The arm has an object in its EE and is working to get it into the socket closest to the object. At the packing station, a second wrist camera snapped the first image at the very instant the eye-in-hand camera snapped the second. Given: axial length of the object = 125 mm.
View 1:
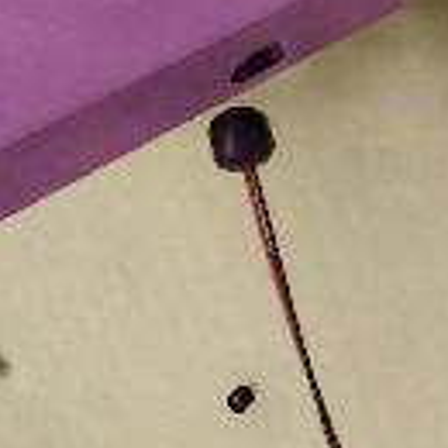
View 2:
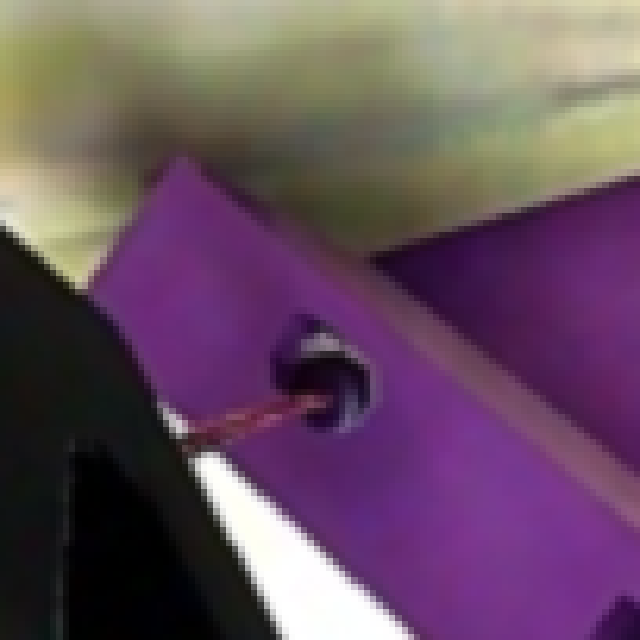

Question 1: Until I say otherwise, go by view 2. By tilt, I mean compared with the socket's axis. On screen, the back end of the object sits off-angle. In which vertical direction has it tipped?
Down

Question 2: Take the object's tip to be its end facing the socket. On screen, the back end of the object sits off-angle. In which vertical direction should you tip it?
Up

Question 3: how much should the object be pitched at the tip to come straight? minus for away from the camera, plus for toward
+17°

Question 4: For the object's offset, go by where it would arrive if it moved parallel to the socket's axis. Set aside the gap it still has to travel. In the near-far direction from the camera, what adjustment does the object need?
Move it farther from the camera.

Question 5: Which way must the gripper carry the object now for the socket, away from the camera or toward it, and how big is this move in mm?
Away from the camera, 5.6 mm.
